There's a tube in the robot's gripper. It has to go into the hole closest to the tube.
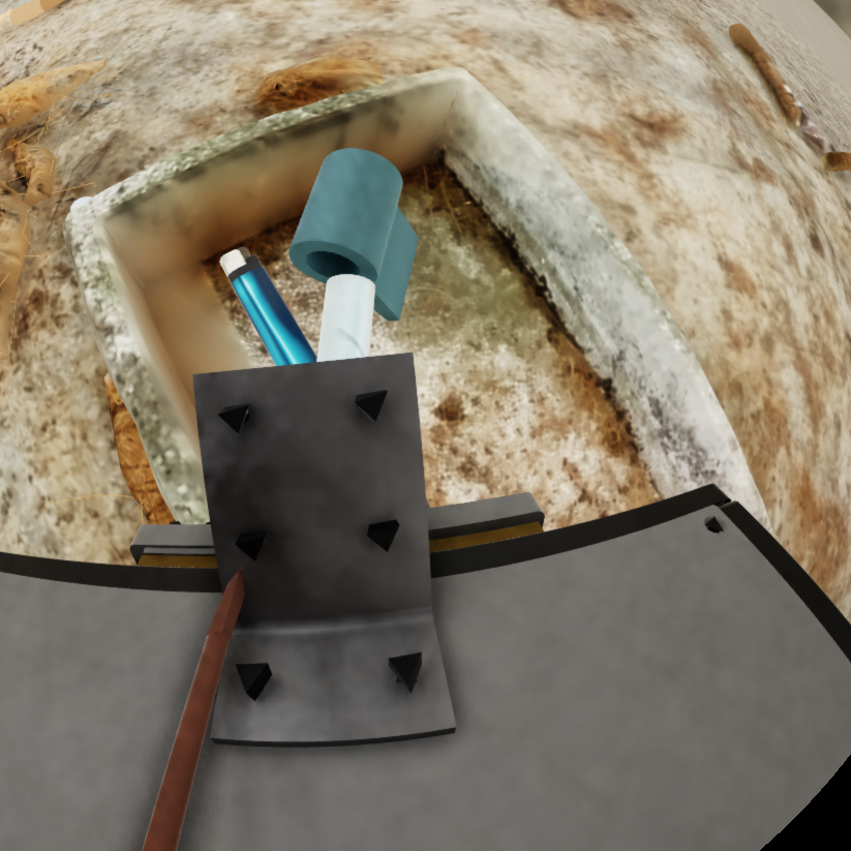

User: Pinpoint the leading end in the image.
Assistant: [351, 284]
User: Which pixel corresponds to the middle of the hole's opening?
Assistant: [332, 266]
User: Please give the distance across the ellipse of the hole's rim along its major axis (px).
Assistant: 57 px
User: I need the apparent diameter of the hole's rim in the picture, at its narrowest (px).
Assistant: 25 px
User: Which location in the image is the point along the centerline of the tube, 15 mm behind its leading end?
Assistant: [347, 320]
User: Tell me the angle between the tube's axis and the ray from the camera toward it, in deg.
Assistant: 65°
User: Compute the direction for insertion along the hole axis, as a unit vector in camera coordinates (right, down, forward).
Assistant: [0.27, -0.92, 0.27]
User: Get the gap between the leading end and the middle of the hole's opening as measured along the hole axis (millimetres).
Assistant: 4.0 mm
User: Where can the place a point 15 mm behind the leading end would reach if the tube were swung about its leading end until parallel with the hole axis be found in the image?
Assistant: [340, 319]
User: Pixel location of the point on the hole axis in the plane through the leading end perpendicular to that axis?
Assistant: [329, 275]
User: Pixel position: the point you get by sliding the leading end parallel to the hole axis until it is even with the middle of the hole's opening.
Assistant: [353, 275]
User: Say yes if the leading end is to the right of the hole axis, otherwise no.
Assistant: Yes
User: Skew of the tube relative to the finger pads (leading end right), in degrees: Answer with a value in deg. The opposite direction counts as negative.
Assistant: 11
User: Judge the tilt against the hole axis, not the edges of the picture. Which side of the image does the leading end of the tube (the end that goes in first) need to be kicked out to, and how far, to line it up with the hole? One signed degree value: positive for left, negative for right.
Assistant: -10°
